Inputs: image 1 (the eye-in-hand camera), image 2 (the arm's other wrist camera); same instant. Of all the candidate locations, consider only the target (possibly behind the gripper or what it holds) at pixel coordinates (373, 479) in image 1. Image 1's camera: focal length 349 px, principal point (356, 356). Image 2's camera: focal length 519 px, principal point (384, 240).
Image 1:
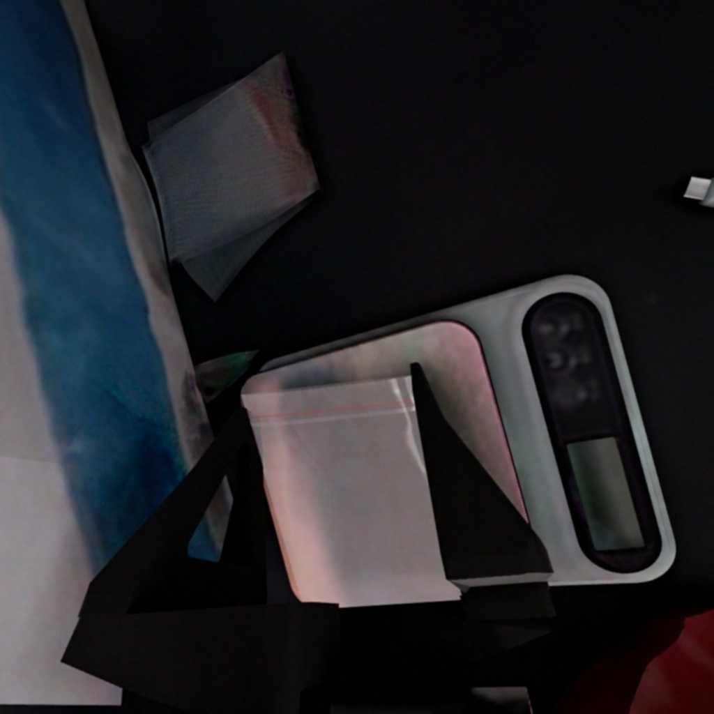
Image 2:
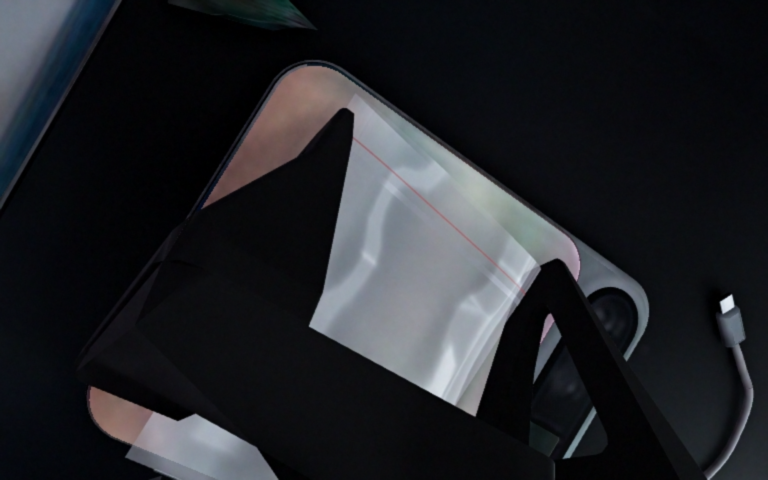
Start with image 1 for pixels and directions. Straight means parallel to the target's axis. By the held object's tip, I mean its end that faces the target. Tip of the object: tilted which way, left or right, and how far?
4° to the left
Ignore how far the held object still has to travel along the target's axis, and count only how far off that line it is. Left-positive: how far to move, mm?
-3 mm
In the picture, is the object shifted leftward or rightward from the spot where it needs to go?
It's shifted leftward.
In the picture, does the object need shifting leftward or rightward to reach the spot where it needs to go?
It needs shifting rightward.
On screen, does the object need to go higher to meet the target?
Yes
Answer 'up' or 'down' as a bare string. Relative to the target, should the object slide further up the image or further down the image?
up
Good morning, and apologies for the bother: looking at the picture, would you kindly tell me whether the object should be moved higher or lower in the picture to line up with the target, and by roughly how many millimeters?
Higher, by 4 mm
